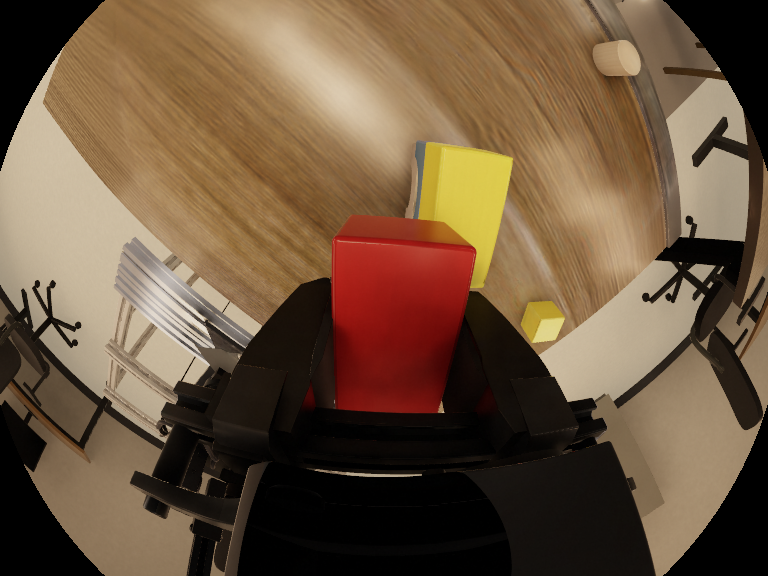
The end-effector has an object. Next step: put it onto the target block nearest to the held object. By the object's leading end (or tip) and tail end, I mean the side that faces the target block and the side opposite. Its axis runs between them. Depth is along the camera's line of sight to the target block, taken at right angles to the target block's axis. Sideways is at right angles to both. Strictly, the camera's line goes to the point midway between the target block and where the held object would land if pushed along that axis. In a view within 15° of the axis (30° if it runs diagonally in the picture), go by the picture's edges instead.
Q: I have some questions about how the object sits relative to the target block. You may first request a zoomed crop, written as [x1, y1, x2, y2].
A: [160, 20, 610, 470]
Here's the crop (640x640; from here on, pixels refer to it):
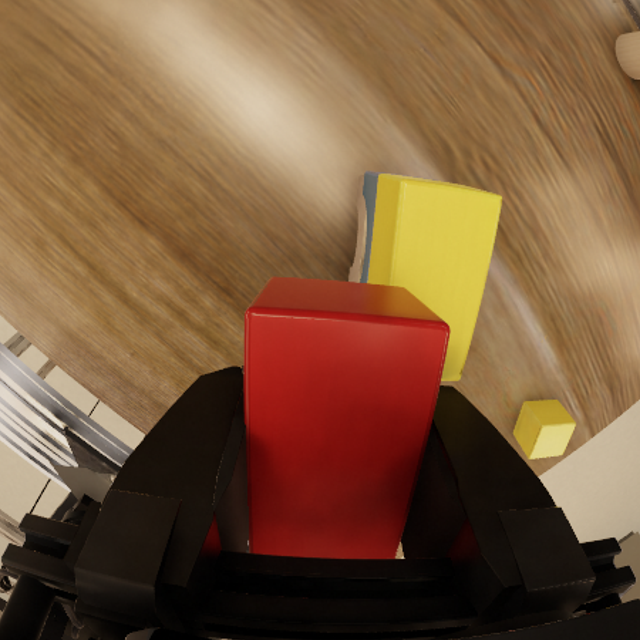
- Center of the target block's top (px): (438, 292)
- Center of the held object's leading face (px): (327, 406)
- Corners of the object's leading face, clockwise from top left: (268, 275), (408, 286), (371, 504), (264, 499)
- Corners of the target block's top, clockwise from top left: (401, 177), (505, 195), (461, 384), (373, 381)
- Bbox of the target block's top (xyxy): [373, 177, 505, 384]
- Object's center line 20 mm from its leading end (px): (330, 453)
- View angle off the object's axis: 27°
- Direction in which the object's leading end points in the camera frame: [-0.01, -0.40, 0.92]
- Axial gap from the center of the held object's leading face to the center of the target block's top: 23.9 mm
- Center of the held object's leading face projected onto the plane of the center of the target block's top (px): (322, 358)
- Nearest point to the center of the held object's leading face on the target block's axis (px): (470, 328)
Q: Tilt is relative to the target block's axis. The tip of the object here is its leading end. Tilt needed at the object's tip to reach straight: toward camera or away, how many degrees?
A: Toward, 9°
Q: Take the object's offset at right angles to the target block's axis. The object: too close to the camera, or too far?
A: Too far
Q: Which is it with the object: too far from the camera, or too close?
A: Too far from the camera, 4.4 mm.
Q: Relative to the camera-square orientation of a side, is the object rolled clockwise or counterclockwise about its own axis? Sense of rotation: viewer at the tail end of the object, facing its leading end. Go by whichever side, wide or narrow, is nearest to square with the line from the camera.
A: Clockwise
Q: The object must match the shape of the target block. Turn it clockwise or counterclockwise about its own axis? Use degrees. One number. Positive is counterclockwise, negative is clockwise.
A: 1
